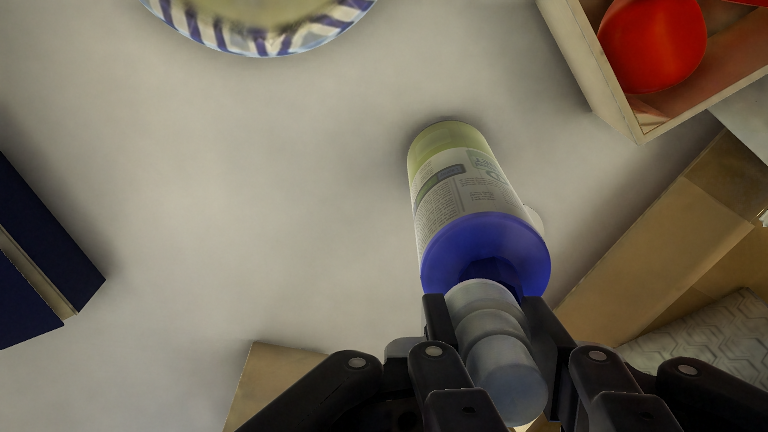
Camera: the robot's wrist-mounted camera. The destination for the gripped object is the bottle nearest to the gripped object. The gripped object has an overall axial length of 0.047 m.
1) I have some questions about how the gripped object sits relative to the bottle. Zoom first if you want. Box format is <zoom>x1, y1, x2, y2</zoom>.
<zoom>380, 202, 610, 432</zoom>
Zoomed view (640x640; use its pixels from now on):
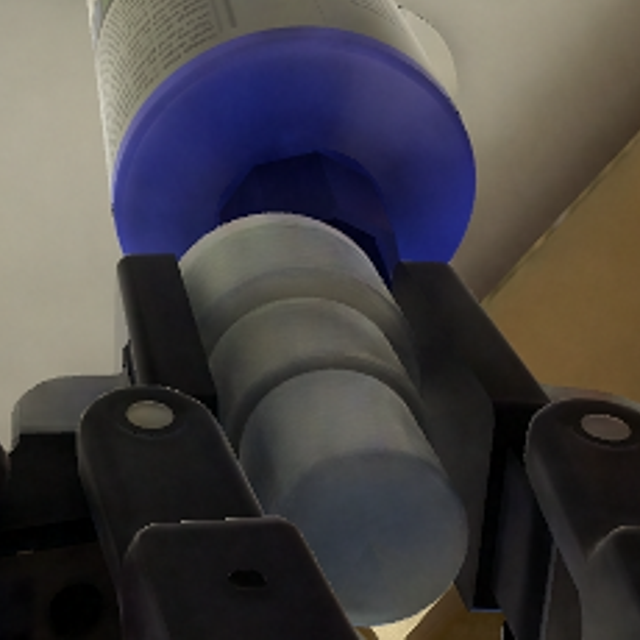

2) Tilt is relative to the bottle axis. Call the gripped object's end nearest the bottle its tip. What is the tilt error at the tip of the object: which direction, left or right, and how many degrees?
Left, 4°

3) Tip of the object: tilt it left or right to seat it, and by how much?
Right by 4°

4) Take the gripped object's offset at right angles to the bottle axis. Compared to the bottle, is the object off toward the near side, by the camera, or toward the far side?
Toward the near side, 5.4 mm.

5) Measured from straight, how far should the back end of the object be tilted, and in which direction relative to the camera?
14°, away from the camera

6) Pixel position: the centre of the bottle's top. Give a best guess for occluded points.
(319, 281)

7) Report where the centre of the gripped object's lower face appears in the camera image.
(271, 321)

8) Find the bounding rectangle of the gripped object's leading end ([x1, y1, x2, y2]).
[157, 212, 386, 427]

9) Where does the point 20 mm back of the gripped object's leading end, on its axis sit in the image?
(303, 397)

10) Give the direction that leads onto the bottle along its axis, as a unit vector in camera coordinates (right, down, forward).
[0.00, -0.45, 0.89]

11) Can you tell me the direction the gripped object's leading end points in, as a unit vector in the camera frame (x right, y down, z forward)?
[0.00, -0.21, 0.98]

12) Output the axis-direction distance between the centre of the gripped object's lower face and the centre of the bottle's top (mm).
11.9

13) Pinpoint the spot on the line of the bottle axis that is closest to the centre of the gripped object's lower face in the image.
(338, 341)

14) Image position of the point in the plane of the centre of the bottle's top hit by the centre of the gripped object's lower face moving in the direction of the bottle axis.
(255, 262)
